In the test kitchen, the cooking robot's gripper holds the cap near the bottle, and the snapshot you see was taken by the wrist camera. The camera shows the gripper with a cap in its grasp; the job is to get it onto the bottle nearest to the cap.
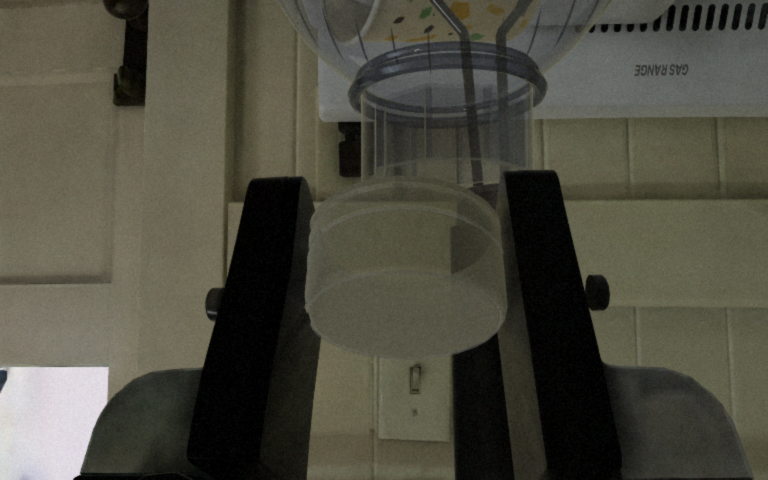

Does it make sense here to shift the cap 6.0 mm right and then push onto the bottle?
Not yet. Swing the cap's back end 31° to the far side, pivoting on its leading end. Then make that move, and guide it straight on.
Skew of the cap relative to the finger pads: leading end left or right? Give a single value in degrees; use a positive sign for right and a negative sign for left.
0
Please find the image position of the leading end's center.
x=404, y=239
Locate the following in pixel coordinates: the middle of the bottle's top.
x=446, y=173
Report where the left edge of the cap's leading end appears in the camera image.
x=310, y=240
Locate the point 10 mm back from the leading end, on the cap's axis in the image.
x=404, y=300
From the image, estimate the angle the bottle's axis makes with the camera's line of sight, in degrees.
79
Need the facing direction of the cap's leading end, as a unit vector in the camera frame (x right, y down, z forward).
[0.03, -0.82, 0.57]
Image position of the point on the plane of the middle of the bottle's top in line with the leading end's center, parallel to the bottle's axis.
x=404, y=173
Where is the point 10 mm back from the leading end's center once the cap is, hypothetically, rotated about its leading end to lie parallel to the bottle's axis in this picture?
x=404, y=308
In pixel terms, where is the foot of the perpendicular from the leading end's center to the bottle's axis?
x=446, y=238
